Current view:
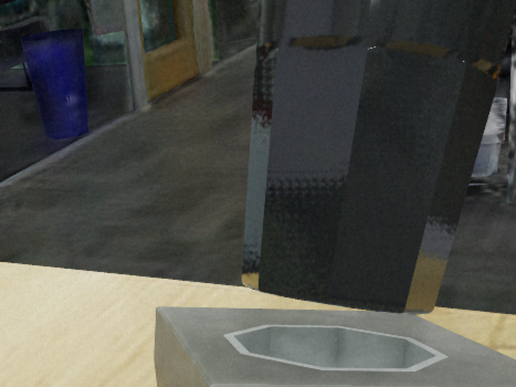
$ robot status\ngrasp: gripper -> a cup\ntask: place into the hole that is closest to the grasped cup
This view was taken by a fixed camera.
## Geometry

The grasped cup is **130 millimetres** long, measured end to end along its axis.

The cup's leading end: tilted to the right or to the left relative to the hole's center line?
left
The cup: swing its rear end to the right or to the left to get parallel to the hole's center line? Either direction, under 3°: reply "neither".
left
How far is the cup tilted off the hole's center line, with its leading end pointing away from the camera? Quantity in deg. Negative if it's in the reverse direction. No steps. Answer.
-5.1
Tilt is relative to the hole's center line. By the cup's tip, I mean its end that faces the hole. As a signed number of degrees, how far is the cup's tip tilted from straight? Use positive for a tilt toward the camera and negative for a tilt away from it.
+5.1°
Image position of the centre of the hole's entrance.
(331, 345)
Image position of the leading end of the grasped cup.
(333, 299)
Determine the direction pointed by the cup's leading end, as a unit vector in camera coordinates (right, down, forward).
[-0.13, 0.98, 0.12]
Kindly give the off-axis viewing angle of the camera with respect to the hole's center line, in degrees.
78.4
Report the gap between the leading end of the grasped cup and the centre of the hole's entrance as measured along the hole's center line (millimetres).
13
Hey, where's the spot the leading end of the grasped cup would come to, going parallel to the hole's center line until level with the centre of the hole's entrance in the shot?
(330, 345)
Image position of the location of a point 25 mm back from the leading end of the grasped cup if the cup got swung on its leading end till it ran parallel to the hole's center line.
(341, 211)
